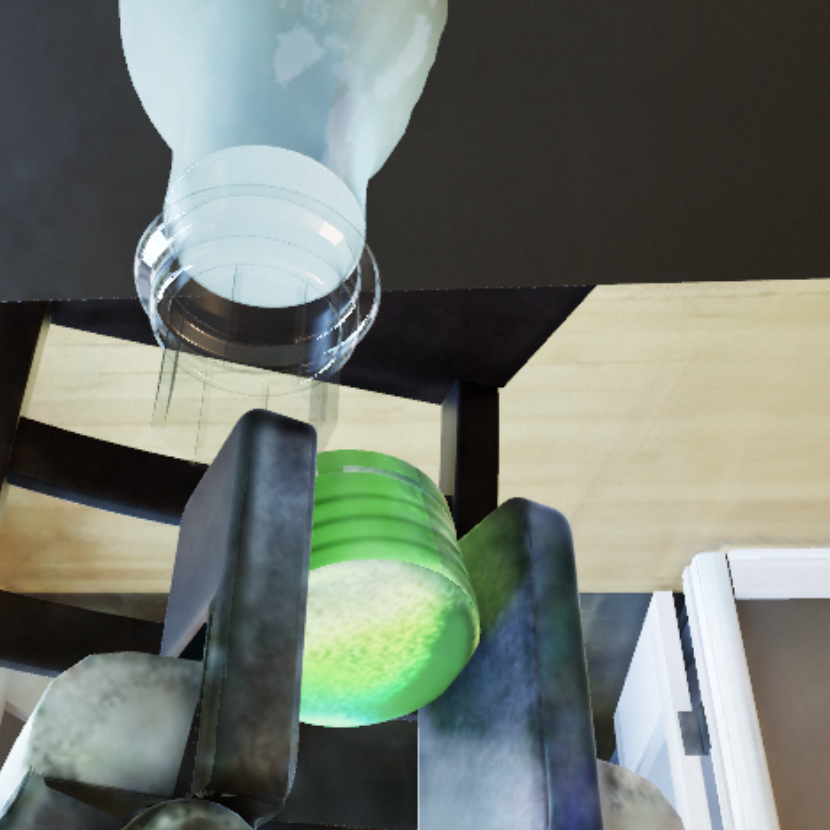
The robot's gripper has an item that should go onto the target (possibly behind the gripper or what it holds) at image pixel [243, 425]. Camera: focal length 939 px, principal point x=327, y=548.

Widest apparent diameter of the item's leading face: 227 px
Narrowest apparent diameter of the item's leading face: 168 px
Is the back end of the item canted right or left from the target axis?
Right
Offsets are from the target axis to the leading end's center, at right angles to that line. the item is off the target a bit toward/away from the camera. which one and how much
away, 9 mm
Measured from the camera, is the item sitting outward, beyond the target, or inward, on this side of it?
Outward
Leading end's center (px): x=338, y=538
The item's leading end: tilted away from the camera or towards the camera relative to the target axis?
Away
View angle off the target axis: 52°
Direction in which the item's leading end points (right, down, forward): [-0.11, -0.67, 0.74]
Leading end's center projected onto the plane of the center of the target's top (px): x=340, y=482
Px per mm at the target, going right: 9.2
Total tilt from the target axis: 19°
